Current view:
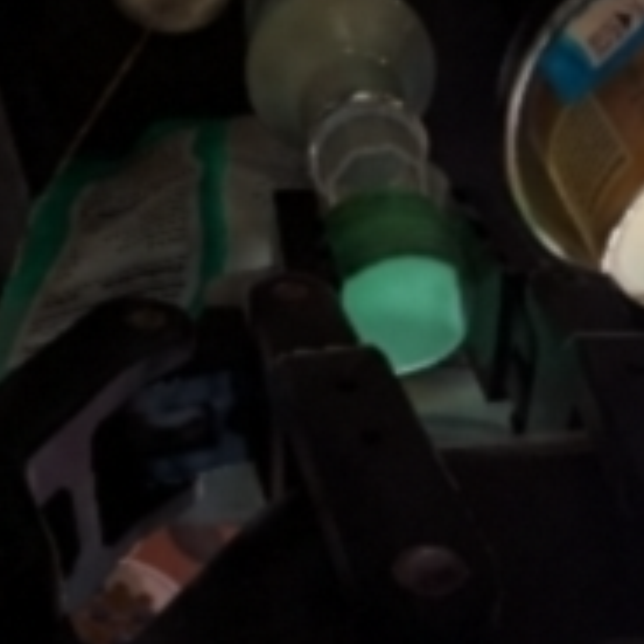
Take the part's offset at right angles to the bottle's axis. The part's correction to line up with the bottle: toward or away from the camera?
Away
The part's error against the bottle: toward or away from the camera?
Toward
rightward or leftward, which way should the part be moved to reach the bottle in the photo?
rightward
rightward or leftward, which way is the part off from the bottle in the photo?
leftward
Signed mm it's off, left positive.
2 mm
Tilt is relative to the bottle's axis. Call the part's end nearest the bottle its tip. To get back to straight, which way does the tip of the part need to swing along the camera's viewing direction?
Away from the camera
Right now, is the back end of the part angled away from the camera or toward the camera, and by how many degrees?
Away from the camera, 5 degrees
